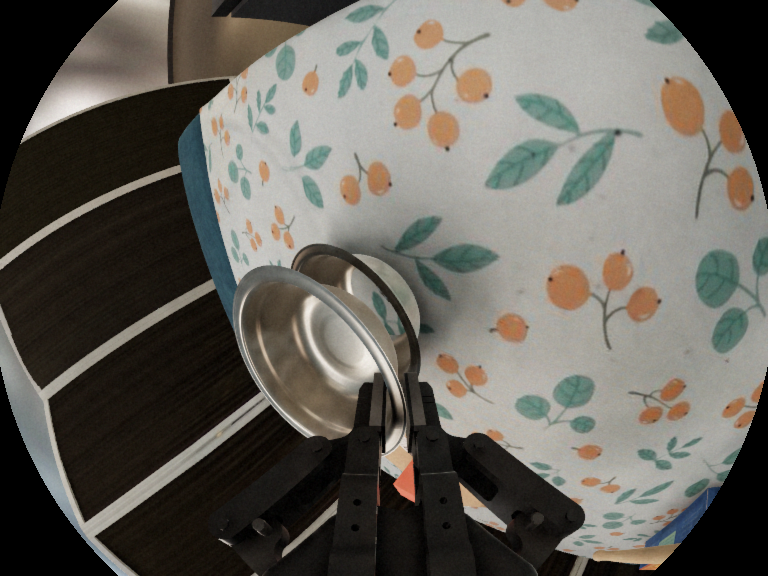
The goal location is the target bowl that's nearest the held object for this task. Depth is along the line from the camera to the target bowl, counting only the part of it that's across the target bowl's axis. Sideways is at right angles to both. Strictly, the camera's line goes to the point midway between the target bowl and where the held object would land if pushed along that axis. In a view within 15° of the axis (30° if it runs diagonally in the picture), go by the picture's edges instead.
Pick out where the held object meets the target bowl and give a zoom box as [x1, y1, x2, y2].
[210, 190, 510, 490]
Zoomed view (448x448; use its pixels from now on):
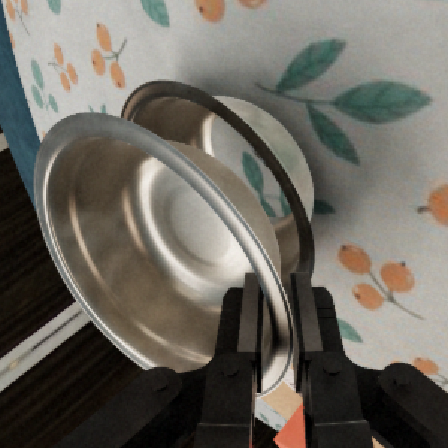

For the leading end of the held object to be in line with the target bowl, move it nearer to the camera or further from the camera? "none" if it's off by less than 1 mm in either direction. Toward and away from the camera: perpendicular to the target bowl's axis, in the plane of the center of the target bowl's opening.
Further

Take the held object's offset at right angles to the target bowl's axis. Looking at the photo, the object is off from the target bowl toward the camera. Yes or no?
Yes

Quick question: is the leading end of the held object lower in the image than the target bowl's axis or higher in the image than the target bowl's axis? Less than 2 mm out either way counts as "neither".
Lower

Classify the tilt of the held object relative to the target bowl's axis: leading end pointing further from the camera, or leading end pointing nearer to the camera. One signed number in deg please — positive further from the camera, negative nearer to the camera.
13

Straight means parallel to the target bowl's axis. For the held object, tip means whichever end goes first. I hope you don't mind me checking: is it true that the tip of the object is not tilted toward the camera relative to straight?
Yes
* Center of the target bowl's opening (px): (200, 205)
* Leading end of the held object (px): (201, 226)
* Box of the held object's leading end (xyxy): [144, 153, 270, 289]
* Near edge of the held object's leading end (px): (248, 191)
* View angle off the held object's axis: 49°
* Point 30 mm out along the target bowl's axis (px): (157, 238)
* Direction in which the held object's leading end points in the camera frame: [0.47, -0.33, 0.82]
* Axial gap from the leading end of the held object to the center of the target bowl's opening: 14.4 mm
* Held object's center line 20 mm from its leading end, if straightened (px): (170, 252)
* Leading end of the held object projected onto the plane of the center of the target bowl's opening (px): (222, 209)
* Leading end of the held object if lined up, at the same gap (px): (180, 220)
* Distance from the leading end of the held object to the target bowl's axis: 15.5 mm
